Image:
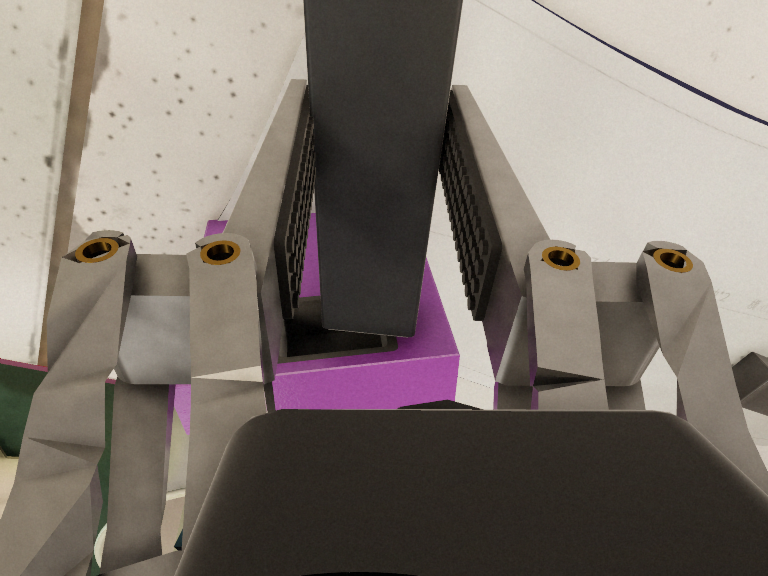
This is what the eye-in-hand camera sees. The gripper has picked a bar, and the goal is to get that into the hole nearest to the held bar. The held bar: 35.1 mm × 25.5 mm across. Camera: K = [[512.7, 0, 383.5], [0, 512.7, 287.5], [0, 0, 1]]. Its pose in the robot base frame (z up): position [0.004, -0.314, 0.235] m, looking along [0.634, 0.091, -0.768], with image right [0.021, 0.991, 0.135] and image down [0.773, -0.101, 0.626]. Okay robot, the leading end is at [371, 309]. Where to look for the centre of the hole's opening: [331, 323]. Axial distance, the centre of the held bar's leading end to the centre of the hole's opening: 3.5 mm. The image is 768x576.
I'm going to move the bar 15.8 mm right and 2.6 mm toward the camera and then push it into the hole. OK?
No. That move goes the wrong way. Tilt the bar's back end 3° left and 7° away from the camera, pivoting on its leading end. Twist it 13° counterclockwise, as seen from its back end. Shift the bar 15.8 mm left and 2.6 mm toward the camera. Then push it straight in.
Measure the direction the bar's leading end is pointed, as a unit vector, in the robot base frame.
[0.99, -0.05, -0.12]
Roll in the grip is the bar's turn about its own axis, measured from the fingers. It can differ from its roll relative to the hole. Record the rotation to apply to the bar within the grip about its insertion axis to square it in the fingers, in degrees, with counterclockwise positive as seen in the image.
+7°
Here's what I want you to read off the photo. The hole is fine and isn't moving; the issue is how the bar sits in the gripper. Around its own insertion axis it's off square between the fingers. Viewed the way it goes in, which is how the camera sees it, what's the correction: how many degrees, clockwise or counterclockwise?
7 degrees counterclockwise
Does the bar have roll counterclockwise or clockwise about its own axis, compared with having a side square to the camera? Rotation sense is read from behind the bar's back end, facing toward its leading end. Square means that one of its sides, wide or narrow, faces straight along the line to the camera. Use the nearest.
clockwise
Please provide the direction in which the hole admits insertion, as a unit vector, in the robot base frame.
[1.00, -0.01, 0.00]
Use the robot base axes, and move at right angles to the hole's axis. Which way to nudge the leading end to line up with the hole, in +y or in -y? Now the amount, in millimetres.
-y, 15.9 mm
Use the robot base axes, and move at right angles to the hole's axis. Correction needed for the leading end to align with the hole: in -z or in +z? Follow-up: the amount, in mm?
+z, 2.0 mm
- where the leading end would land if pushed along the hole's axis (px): [371, 316]
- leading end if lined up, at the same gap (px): [331, 317]
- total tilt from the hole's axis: 7°
